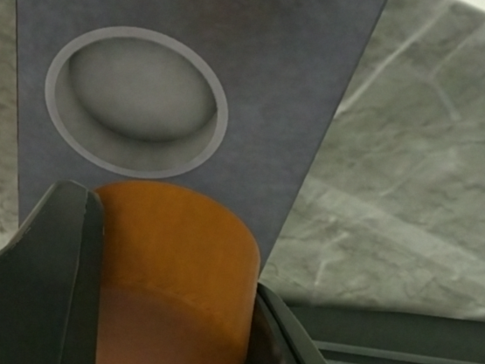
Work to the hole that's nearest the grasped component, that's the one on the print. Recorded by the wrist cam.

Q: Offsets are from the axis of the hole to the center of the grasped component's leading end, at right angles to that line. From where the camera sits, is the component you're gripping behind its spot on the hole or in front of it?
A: In front
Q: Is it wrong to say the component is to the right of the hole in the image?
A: No
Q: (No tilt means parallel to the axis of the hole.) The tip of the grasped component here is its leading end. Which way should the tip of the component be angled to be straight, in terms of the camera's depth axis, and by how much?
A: Away from the camera, 3°
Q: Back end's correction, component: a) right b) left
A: a
